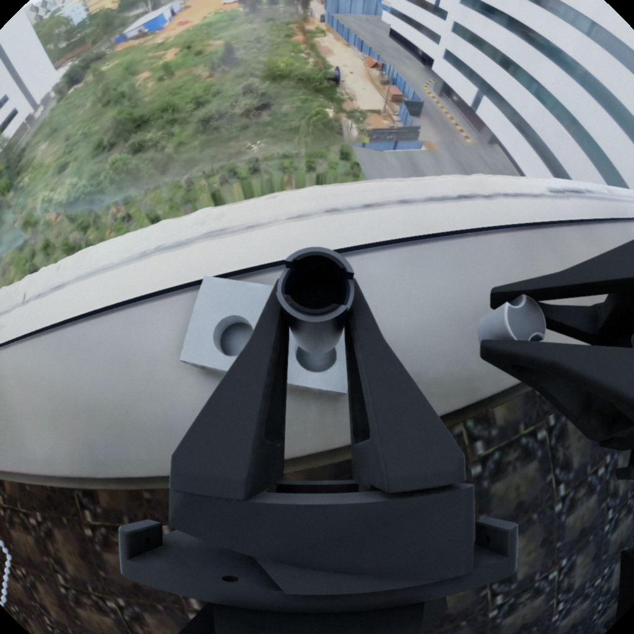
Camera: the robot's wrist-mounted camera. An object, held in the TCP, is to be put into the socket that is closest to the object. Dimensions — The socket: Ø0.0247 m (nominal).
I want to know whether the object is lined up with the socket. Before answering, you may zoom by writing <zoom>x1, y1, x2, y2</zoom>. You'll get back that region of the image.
<zoom>230, 240, 420, 430</zoom>
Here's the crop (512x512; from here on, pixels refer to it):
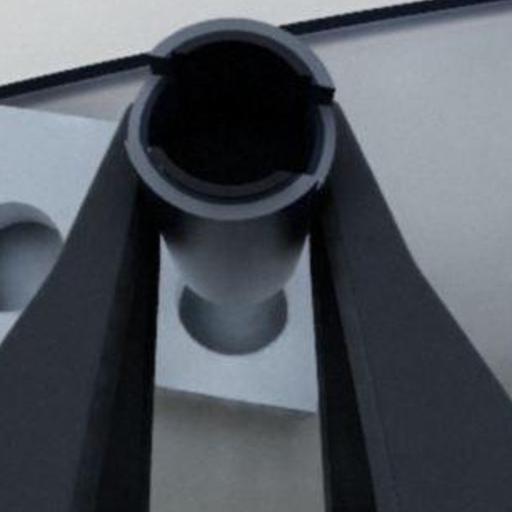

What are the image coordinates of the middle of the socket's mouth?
(234, 297)

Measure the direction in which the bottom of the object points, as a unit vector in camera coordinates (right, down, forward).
[0.01, 0.27, 0.96]

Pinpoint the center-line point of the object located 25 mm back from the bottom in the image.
(234, 204)

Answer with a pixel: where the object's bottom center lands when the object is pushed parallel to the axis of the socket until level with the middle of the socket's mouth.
(233, 273)

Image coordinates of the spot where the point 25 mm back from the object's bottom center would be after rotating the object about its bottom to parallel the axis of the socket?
(238, 198)

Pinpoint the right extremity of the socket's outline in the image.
(293, 297)

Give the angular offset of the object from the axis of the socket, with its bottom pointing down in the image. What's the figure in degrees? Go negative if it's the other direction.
-2.1

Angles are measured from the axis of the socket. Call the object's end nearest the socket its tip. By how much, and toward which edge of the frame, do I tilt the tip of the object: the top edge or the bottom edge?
2.1° toward the bottom edge

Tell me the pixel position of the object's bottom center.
(235, 242)

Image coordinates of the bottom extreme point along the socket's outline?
(234, 355)

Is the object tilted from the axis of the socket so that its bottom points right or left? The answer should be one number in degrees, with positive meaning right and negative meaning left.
1.5

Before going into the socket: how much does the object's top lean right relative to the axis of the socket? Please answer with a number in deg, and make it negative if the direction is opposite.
-1.5

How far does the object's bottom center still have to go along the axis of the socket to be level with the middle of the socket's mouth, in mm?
Unclear from nearly end-on: probably 17 to 34 mm. A look from the side would settle it.

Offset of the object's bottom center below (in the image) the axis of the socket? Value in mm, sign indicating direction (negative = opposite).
-5

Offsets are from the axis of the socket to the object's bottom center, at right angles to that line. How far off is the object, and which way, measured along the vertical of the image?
5 mm toward the top

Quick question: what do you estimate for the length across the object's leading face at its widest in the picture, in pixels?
131

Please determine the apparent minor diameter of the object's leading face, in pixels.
126
